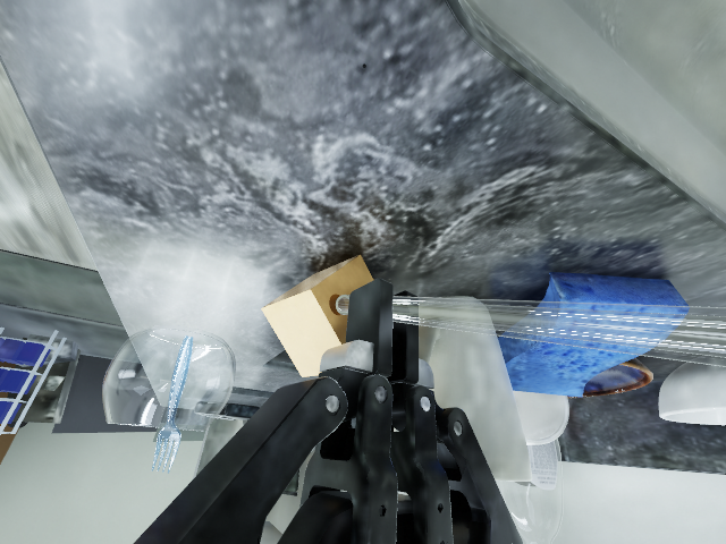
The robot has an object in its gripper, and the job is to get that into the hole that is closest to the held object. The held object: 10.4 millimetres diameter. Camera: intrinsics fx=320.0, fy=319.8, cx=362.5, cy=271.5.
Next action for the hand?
Swing the object's back end 11.1 degrees toward the top of the picture and 17.1 degrees further from the camera, pivoting on its leading end. Shift the object 1 mm toward the top of the picture and 2 mm nearer to the camera. Then push it straight in.
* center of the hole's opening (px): (337, 304)
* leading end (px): (343, 304)
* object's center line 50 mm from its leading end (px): (411, 310)
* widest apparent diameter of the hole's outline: 22 px
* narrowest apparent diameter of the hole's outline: 16 px
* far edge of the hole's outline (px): (344, 302)
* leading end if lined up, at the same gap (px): (340, 303)
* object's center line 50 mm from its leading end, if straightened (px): (427, 278)
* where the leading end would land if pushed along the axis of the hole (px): (341, 305)
